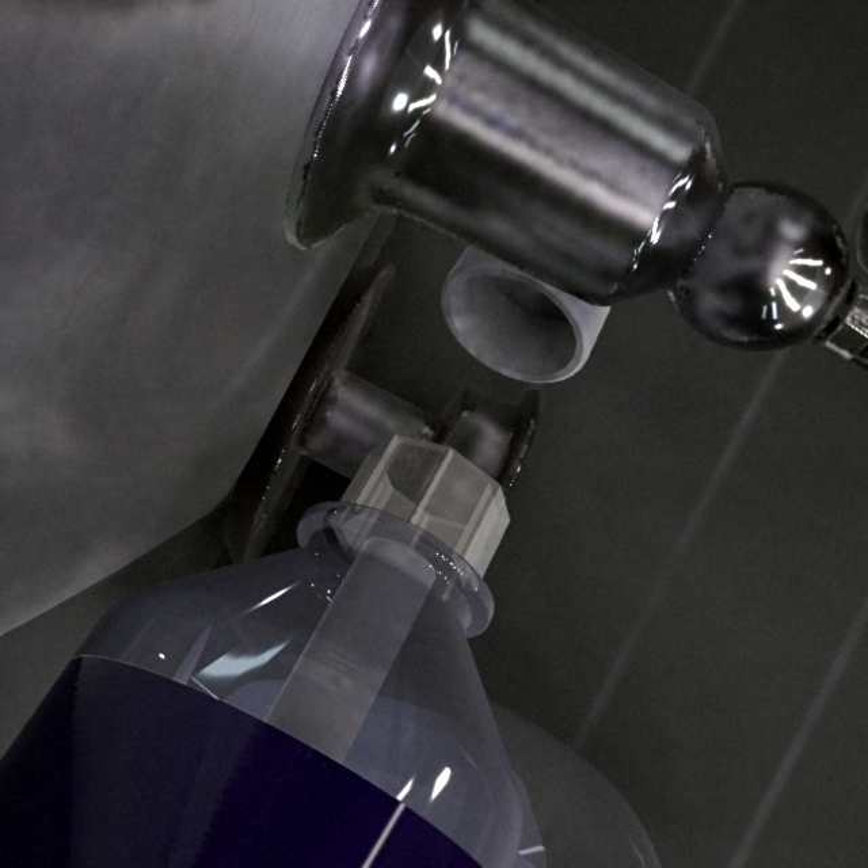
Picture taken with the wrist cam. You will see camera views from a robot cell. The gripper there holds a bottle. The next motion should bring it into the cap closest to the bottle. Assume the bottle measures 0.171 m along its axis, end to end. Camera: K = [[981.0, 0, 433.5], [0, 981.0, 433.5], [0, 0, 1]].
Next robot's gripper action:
Move the bottle 1.9 mm to the left and 10.6 mm further from the camera. Then guide it straight in.
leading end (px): (439, 486)
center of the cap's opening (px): (511, 327)
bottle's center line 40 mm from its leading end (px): (267, 802)
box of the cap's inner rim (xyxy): [449, 274, 576, 375]
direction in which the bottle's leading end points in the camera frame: [0.42, -0.75, 0.51]
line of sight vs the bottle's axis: 61.5 deg
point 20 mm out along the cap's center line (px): (454, 428)
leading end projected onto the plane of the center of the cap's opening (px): (546, 291)
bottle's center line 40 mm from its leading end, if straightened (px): (264, 801)
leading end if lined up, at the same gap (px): (406, 513)
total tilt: 0.6 deg
